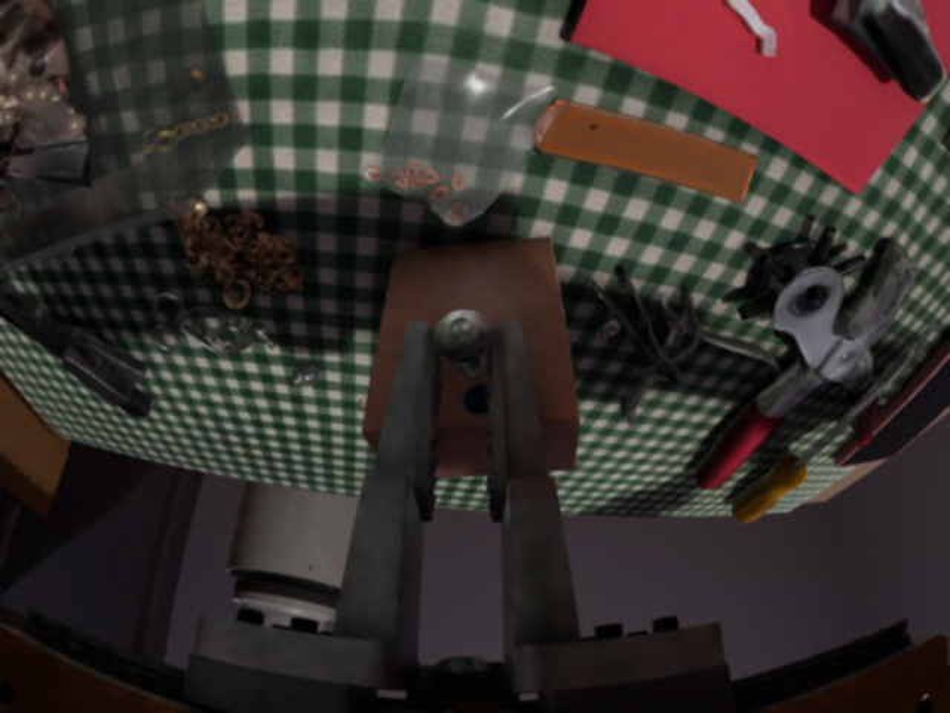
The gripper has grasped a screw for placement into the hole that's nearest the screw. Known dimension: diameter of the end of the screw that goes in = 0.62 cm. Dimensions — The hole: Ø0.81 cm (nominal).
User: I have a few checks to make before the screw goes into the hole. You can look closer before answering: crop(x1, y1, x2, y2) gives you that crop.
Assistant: crop(400, 270, 590, 460)
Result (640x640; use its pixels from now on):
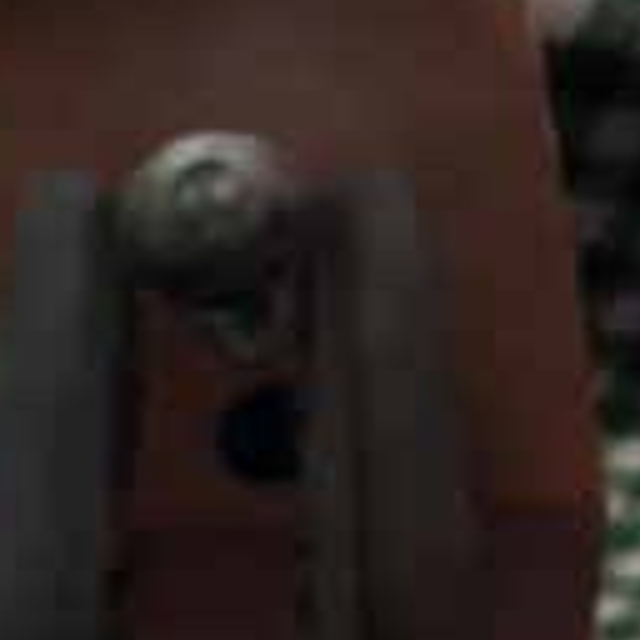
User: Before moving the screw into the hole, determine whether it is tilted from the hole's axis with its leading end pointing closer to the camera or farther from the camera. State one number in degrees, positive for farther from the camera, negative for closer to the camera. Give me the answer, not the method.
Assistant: +9
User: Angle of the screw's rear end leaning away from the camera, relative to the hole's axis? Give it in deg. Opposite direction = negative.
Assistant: -9
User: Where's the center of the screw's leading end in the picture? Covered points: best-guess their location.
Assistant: [242, 316]
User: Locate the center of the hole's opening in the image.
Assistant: [273, 434]
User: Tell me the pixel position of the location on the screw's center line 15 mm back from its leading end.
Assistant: [208, 196]
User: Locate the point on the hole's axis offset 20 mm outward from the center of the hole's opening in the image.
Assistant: [235, 266]
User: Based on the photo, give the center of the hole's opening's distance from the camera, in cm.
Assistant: 11.9 cm
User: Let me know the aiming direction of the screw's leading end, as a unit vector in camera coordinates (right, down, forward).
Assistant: [0.13, 0.49, 0.86]
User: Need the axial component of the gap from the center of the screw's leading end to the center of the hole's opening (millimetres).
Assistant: 14.8 mm
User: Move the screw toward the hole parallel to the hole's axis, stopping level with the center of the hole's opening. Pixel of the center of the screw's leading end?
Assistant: [269, 436]
